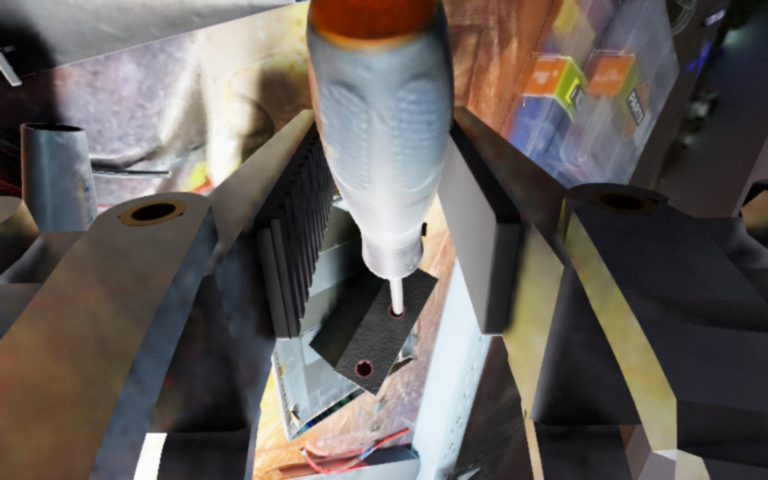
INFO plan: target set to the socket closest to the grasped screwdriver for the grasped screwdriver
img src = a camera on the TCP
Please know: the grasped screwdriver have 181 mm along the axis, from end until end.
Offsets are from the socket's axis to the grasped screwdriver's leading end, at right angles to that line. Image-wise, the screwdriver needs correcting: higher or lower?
Higher
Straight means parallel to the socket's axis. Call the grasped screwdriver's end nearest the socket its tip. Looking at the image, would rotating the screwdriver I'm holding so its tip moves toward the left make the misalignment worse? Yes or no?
No
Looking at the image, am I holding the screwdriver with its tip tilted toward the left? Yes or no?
No
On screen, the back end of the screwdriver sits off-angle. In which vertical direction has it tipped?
Up
